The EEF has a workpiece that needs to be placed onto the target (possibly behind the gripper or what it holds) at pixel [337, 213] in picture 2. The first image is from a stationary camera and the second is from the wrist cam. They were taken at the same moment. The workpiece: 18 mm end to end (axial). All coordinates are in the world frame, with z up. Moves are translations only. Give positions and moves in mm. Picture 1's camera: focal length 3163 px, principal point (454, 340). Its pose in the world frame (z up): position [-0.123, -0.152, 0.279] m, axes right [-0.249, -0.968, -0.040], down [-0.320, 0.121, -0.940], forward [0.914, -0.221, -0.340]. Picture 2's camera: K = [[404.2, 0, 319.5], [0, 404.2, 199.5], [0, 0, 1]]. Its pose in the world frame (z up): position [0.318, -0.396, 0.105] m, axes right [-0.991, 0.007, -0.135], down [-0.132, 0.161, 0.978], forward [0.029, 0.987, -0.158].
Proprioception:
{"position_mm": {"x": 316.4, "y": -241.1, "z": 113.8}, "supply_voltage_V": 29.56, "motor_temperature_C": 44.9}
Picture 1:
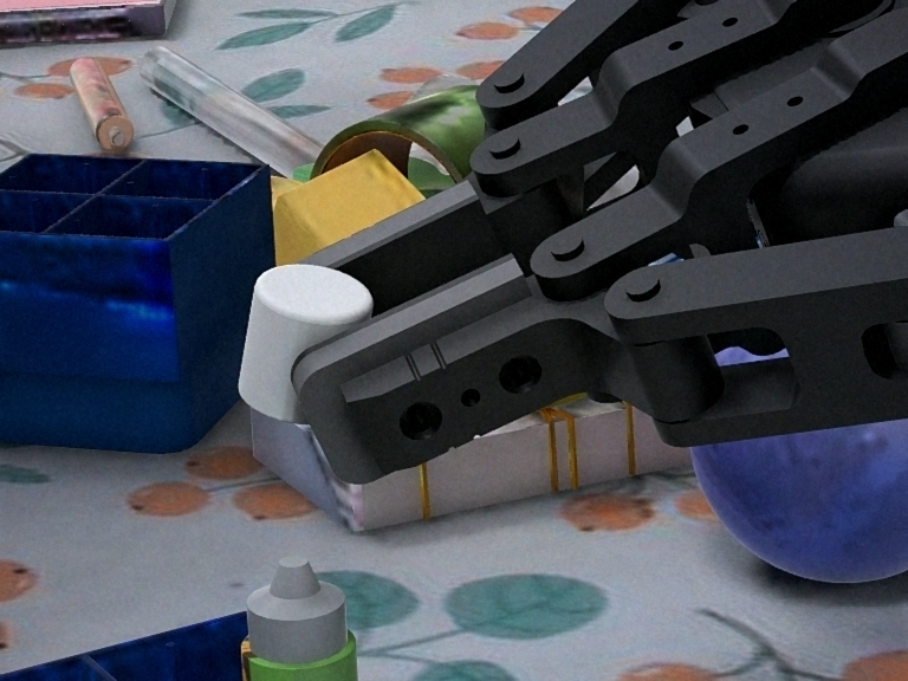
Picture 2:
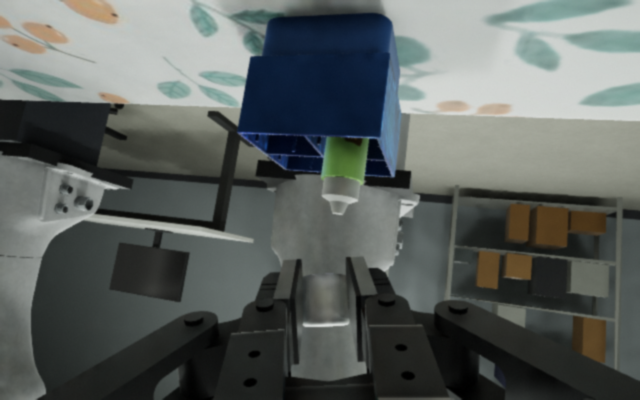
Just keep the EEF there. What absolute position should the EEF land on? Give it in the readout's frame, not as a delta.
{"x": 316.4, "y": -241.1, "z": 113.8}
